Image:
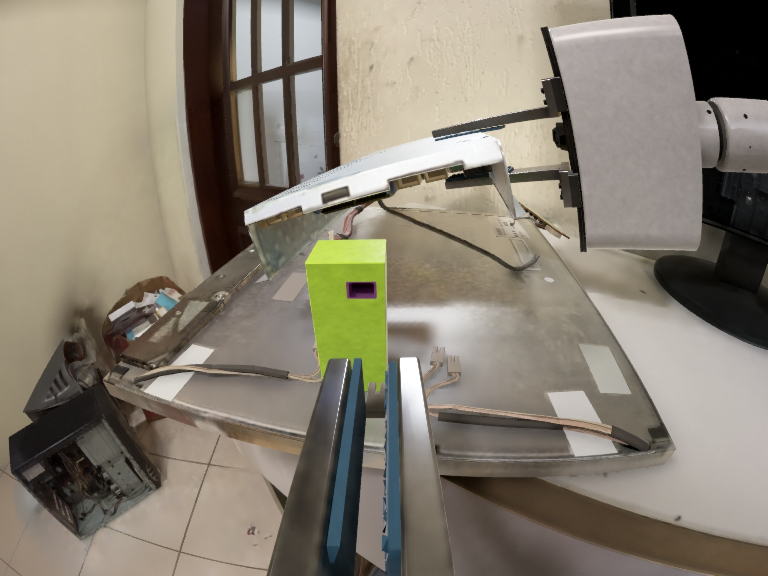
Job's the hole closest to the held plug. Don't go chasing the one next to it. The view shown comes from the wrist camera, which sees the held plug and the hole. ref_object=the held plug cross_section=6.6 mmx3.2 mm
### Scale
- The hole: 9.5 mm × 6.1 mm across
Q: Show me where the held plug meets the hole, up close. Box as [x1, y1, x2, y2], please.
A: [270, 250, 470, 450]
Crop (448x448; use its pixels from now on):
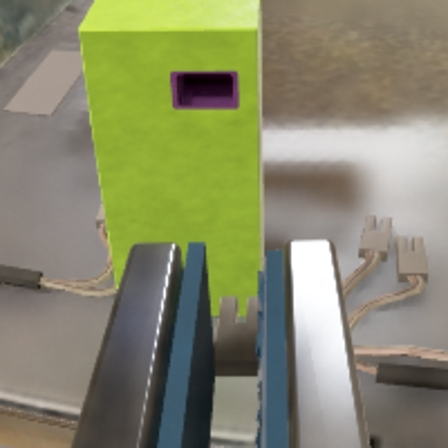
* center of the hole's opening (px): (204,90)
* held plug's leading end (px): (243,303)
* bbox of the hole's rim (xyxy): [175, 74, 233, 106]
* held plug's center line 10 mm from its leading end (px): (239,353)
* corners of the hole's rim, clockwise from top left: (175,74), (232,74), (233,106), (178,106)
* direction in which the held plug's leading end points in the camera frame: [0.04, -0.43, 0.90]
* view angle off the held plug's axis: 41.6°
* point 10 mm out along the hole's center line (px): (199,120)
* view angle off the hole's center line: 28.8°
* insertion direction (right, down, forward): [0.03, -0.47, 0.88]
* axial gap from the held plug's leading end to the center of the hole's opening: 35.2 mm
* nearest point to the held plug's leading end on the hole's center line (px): (182,218)
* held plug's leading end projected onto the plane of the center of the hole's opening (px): (250,166)
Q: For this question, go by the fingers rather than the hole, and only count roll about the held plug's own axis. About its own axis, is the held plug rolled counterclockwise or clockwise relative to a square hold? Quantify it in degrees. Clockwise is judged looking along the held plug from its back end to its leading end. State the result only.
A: 0.3° counterclockwise
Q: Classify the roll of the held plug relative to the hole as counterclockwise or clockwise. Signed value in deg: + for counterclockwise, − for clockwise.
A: 1.5
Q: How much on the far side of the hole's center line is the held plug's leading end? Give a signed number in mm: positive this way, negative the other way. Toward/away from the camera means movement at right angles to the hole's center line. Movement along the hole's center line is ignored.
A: 14.3
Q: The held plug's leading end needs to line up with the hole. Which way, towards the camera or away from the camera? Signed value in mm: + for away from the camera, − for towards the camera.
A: -14.3
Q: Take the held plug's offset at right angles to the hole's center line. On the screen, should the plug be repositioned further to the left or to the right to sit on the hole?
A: It should be repositioned further to the left.
